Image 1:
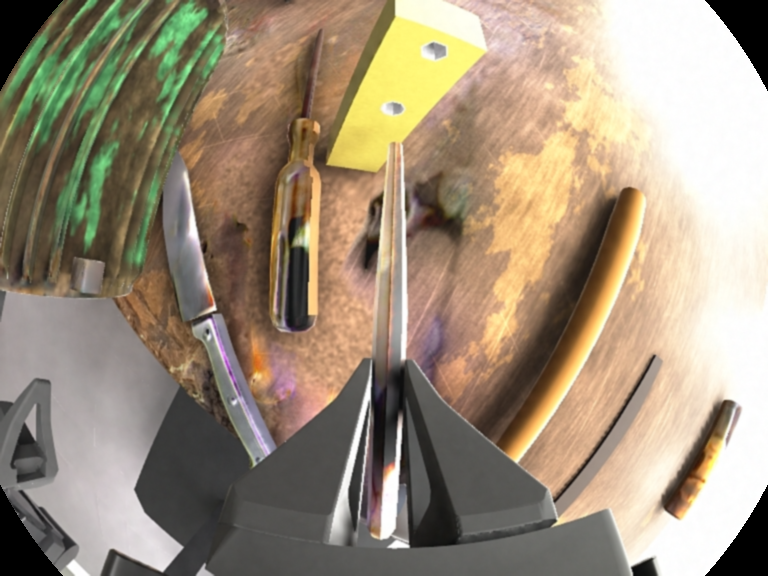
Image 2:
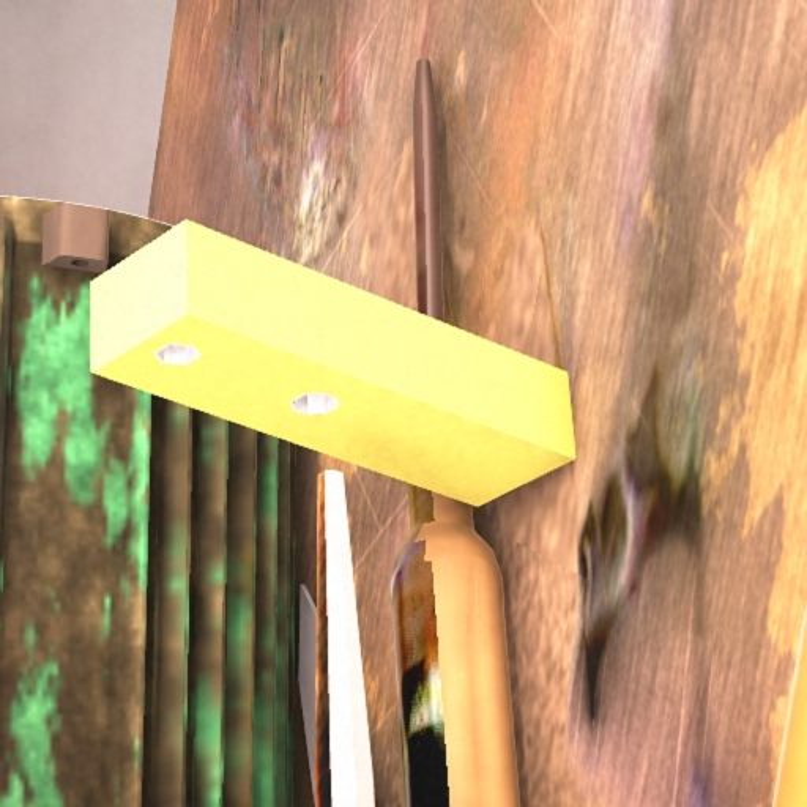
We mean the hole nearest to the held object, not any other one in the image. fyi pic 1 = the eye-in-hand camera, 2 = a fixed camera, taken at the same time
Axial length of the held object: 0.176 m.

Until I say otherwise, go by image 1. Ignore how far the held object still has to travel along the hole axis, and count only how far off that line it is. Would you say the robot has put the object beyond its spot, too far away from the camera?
Yes

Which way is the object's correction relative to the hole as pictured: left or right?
Left

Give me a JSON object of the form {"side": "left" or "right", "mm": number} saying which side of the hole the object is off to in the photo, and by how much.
{"side": "right", "mm": 1.5}
